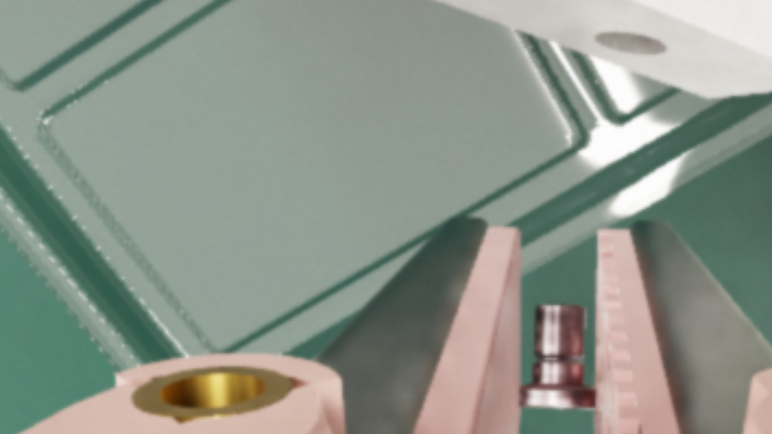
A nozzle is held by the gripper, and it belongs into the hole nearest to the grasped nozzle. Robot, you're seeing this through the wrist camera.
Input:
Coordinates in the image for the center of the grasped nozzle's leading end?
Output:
(560, 306)

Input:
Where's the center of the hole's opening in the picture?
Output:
(630, 43)

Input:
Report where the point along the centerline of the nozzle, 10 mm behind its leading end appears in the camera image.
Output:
(557, 405)

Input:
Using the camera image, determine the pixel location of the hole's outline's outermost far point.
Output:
(628, 53)

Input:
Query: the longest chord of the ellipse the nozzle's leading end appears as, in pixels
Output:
51 px

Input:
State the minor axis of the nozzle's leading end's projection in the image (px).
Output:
5 px

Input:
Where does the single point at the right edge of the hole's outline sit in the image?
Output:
(667, 49)

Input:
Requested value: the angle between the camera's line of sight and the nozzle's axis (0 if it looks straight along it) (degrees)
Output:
84 deg

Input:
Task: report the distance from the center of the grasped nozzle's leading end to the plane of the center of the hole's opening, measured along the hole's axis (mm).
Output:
25.8 mm

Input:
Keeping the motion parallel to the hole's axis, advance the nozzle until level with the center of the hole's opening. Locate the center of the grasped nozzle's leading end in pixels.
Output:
(599, 47)

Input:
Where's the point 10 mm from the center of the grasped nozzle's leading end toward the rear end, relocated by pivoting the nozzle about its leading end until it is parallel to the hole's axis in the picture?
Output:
(546, 404)

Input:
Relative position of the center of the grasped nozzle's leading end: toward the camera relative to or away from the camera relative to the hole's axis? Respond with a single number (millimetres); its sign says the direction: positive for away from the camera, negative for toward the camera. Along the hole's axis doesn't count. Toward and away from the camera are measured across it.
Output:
+3.4

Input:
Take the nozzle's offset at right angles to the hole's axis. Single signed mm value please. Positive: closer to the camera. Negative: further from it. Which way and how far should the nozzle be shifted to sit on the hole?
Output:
3.4

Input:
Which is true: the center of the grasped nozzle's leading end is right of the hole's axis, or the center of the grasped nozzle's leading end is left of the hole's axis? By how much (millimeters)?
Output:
left, 3.0 mm

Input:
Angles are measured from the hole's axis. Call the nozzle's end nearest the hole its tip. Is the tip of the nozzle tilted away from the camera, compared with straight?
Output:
Yes

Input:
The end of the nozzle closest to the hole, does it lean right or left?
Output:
It leans left.
